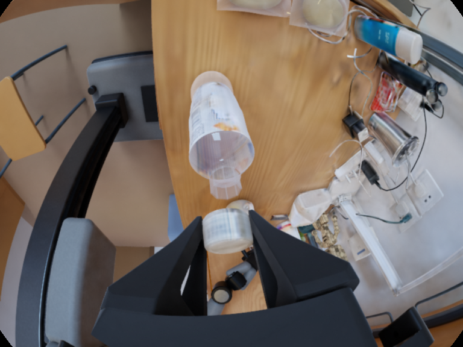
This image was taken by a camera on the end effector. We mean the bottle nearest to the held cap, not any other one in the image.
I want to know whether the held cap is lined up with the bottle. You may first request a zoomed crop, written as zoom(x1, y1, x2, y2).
zoom(140, 130, 270, 260)
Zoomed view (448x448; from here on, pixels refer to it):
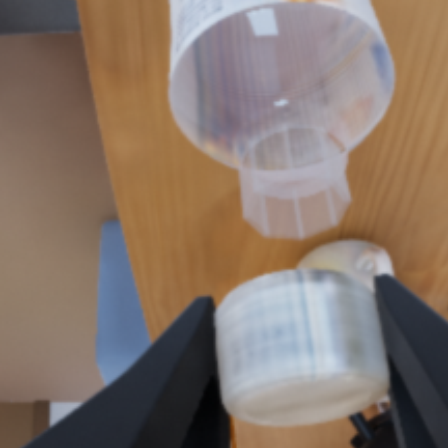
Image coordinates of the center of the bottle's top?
[297, 209]
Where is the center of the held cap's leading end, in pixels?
[294, 303]
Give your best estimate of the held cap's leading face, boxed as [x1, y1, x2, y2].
[219, 265, 367, 335]
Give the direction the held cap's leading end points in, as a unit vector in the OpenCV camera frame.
[-0.14, -0.75, 0.64]
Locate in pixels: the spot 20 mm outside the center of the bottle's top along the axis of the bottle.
[310, 287]
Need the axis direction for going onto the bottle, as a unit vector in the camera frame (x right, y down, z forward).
[-0.15, -0.73, 0.66]
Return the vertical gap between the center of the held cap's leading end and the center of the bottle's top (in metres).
0.029
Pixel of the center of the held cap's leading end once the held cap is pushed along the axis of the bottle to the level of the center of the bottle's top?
[276, 180]
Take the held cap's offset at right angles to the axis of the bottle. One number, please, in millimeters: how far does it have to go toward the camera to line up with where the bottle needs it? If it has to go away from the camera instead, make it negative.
-11 mm
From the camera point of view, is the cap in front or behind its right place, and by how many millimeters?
In front, 11 mm
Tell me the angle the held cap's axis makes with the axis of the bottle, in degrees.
2
